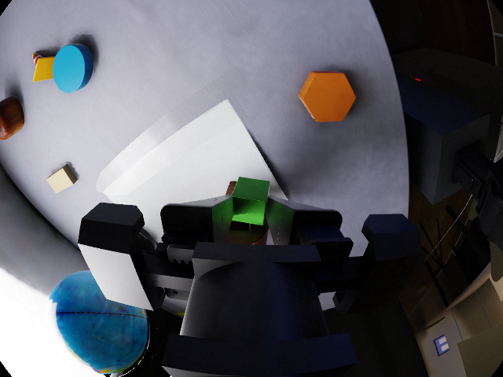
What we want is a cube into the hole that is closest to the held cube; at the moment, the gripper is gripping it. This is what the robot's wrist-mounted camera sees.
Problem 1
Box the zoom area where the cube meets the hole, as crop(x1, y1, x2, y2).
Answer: crop(190, 150, 320, 280)
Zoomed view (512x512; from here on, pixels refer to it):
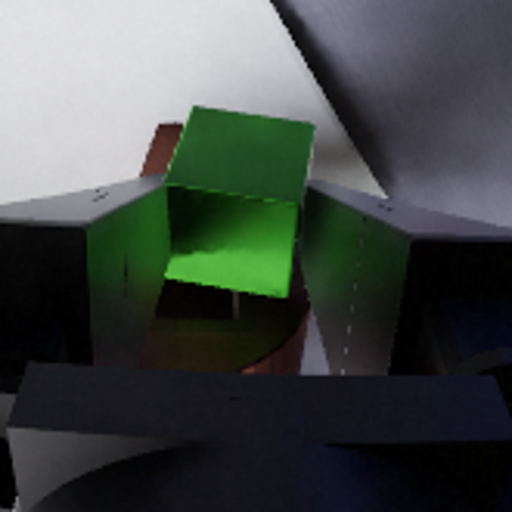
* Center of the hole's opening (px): (171, 269)
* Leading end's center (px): (236, 245)
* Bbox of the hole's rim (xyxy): [99, 224, 238, 319]
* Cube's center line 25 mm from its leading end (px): (242, 158)
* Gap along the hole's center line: 5.5 mm
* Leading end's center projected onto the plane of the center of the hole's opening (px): (235, 263)
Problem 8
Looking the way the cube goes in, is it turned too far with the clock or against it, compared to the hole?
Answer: With it
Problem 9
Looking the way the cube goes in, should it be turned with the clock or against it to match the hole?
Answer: Against it
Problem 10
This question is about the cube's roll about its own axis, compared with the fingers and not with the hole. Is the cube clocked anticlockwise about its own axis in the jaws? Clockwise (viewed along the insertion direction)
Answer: No
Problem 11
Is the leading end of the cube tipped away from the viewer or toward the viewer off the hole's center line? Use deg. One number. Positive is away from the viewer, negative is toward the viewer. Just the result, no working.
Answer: 2
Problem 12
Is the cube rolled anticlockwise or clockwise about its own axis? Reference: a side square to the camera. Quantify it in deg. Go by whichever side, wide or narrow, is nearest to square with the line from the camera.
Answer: Clockwise, 8°
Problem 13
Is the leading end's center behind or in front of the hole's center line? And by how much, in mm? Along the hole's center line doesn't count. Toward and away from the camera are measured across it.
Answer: Behind, 2.7 mm
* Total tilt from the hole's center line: 2°
